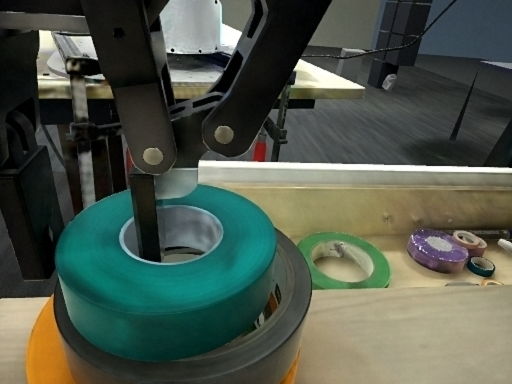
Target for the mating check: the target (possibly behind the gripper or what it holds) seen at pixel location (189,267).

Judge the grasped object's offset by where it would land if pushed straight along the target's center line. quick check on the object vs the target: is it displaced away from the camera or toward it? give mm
toward the camera, 4.4 mm
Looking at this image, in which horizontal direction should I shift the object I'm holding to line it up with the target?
To the right.
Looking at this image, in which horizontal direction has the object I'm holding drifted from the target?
To the left.
